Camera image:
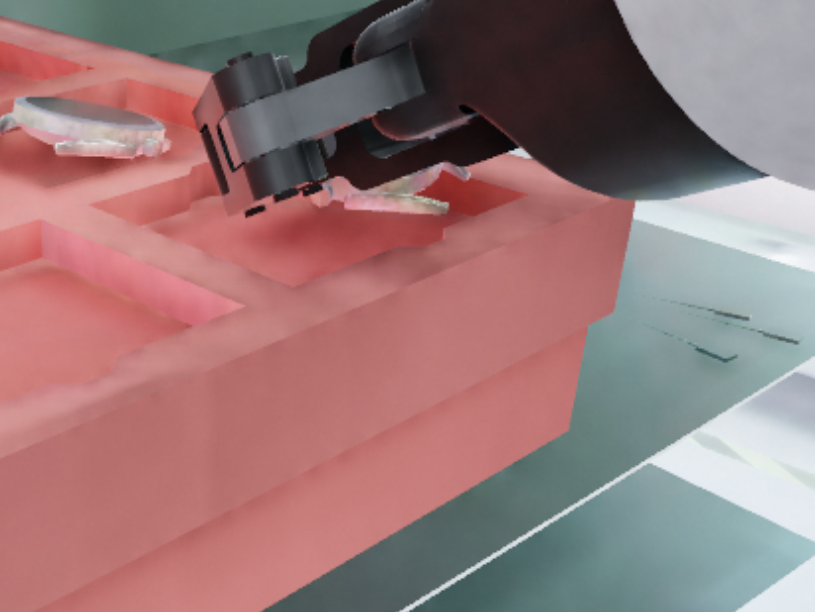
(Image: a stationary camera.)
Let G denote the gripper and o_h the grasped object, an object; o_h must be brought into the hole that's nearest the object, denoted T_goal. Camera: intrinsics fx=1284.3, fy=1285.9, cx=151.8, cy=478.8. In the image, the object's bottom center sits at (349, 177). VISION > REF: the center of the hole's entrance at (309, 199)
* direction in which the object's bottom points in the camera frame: [-0.04, 0.79, 0.61]
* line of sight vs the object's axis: 66 degrees
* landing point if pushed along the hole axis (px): (348, 191)

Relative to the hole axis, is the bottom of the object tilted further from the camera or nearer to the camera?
further

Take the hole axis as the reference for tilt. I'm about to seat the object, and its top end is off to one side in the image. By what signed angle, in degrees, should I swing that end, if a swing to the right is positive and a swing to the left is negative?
-3°

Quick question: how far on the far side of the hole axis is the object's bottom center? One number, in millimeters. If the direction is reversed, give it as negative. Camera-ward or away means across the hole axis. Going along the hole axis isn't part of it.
8

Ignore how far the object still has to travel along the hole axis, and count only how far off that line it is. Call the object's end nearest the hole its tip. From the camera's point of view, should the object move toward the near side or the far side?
Toward the near side.

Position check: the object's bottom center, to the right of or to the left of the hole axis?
right

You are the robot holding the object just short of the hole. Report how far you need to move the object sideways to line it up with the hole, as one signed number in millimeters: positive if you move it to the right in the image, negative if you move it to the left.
-10 mm
